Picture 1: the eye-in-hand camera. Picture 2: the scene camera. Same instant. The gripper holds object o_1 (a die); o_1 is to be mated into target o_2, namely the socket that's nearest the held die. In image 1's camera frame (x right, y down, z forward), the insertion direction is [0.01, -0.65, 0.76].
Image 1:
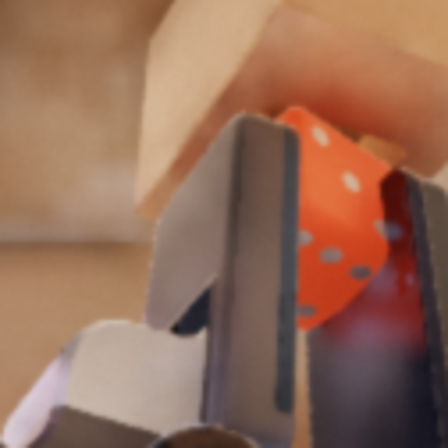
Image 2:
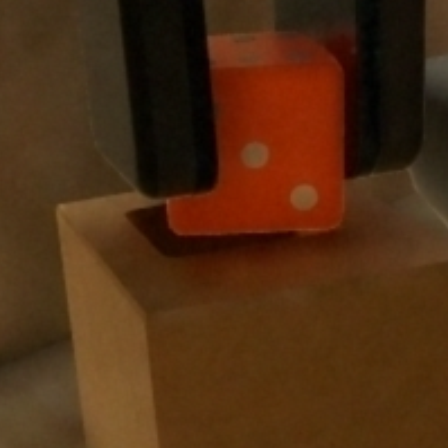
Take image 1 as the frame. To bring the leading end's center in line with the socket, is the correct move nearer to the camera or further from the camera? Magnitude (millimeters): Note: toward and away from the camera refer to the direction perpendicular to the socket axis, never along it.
2 mm further
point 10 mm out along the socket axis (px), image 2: [223, 116]
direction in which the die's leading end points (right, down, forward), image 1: [0.01, -0.58, 0.82]
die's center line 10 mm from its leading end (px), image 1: [301, 237]
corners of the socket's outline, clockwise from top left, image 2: [120, 211], [289, 182], [358, 226], [166, 259]

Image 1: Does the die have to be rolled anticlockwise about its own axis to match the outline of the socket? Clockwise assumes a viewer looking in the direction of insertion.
yes
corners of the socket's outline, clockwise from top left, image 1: [268, 100], [410, 149], [331, 235], [197, 194]
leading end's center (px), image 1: [299, 169]

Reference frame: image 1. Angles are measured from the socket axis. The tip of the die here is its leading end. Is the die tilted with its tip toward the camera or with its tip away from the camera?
It's tilted 5° with its tip away from the camera.

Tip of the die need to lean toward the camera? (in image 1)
Yes
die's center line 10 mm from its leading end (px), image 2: [247, 105]
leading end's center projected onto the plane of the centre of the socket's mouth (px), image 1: [298, 161]
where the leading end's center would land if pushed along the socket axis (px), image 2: [250, 220]
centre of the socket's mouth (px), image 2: [232, 218]
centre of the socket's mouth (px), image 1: [302, 173]
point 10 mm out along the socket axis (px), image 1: [304, 244]
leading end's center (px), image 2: [249, 208]

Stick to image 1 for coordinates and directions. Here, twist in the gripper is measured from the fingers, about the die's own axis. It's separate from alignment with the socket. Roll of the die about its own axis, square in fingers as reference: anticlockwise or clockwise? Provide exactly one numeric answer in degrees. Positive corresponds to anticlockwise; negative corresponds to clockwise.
-13

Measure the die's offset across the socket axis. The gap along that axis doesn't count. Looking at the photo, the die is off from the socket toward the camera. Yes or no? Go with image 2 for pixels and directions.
Yes

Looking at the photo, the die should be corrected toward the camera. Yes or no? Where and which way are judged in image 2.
No
